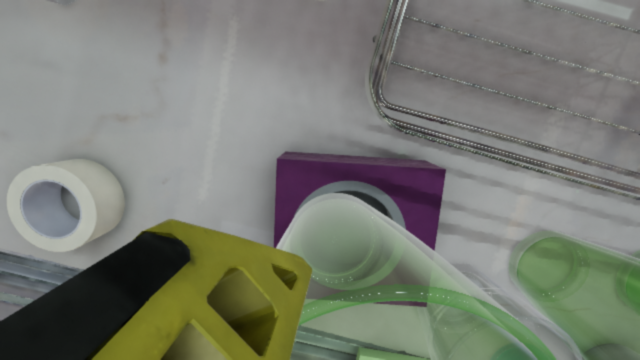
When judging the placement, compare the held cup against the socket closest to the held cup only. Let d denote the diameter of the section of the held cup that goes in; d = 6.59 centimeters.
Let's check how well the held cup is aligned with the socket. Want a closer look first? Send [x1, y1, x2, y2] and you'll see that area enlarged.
[200, 50, 510, 360]
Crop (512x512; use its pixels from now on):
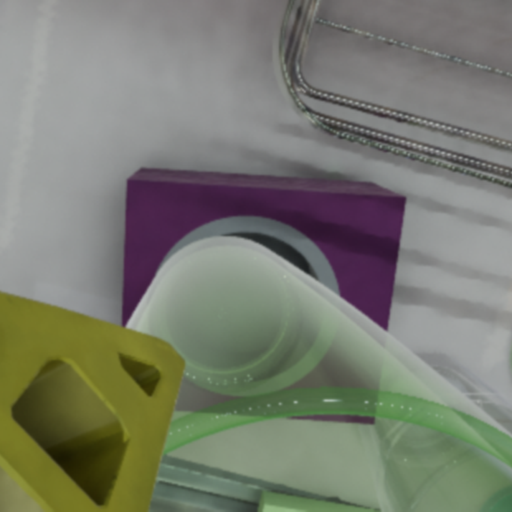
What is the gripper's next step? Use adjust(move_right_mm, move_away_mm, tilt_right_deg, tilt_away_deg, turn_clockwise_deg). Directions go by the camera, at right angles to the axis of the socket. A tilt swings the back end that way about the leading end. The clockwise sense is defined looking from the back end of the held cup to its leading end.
adjust(8.4, 6.5, -3, 1, 0)
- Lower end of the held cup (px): (223, 310)
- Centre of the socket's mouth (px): (244, 309)
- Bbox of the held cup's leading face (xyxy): [146, 235, 299, 381]
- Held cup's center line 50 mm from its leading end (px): (236, 369)
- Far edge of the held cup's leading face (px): (232, 380)
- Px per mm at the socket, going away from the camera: 2.2
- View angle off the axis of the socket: 22°
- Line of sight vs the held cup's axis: 21°
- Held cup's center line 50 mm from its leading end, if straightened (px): (227, 373)
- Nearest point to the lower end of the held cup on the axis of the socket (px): (246, 323)
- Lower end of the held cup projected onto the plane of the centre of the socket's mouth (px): (222, 297)
